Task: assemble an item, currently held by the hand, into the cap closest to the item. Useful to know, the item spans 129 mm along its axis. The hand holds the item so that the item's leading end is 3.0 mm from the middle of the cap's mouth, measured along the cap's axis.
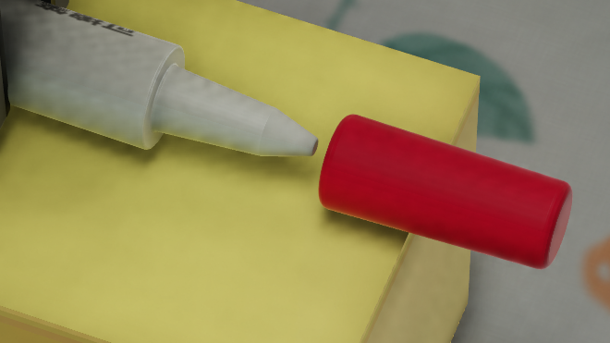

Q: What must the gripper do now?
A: It's lined up and straight, so slide it straight in.

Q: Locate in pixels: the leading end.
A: (315, 147)

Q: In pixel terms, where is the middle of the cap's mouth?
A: (333, 159)

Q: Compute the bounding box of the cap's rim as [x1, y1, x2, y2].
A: [318, 119, 347, 199]

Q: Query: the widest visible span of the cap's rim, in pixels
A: 83

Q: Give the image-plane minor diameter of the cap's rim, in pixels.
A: 18

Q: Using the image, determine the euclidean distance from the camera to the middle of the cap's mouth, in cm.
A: 60.4 cm

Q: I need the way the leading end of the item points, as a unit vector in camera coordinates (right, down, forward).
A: [0.92, 0.31, -0.23]

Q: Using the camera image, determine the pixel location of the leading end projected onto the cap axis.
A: (315, 153)

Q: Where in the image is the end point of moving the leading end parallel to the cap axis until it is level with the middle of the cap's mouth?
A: (333, 152)
